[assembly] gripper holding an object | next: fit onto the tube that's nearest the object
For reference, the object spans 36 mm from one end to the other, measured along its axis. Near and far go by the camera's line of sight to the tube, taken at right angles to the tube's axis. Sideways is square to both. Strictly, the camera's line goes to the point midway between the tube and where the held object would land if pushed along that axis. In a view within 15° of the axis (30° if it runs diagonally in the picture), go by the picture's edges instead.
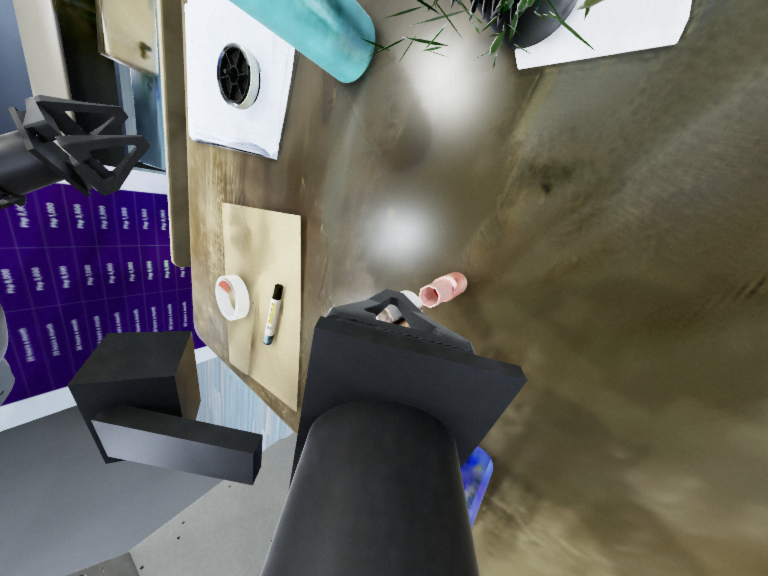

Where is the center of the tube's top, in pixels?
[429, 296]

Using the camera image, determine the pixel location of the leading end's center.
[408, 306]

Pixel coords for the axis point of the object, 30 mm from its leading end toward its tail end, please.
[383, 318]

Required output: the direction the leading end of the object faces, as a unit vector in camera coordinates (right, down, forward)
[0.65, -0.22, 0.73]

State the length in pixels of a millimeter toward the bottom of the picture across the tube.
1.1

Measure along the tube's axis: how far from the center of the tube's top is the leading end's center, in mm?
36 mm

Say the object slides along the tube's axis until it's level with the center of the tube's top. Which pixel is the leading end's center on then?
[427, 297]

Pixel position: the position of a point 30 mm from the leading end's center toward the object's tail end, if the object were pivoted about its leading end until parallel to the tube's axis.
[388, 316]

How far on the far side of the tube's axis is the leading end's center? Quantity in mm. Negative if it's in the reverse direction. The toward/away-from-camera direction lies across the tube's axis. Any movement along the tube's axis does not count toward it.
2

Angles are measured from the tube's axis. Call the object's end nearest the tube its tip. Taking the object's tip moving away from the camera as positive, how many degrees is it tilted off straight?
-9°

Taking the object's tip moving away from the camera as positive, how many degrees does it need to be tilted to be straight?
9°

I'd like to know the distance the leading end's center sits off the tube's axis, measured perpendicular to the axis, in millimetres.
2 mm
